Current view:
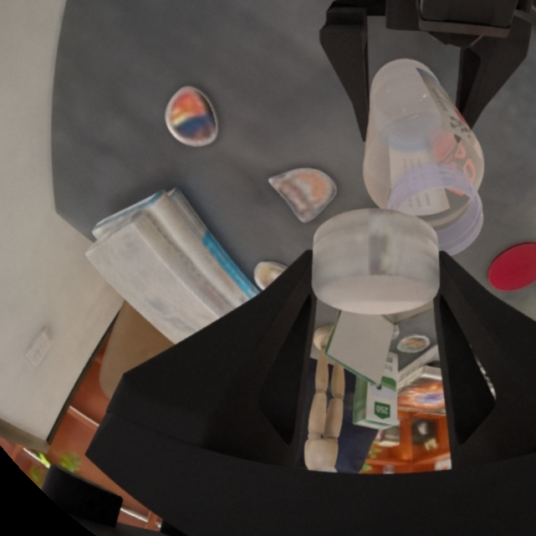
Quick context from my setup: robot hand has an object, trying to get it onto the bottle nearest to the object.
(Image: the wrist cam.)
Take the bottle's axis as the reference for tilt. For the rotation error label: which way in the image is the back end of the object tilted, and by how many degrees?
Left, 1.6°
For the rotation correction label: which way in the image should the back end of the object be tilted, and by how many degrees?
Right, 1.6°
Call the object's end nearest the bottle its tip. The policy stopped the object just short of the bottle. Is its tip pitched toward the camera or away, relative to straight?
Its tip is pitched toward the camera.
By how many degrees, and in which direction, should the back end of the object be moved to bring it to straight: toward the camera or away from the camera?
18.4°, toward the camera
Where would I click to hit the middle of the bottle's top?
x=437, y=226
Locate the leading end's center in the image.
x=375, y=242
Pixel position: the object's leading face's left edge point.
x=316, y=244
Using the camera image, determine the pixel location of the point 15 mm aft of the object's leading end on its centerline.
x=375, y=281
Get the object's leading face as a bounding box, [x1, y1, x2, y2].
[314, 206, 437, 268]
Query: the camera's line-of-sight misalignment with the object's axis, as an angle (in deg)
59.5
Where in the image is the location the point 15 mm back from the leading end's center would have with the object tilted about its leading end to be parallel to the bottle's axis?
x=374, y=273
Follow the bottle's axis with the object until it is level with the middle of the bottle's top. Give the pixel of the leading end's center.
x=376, y=227
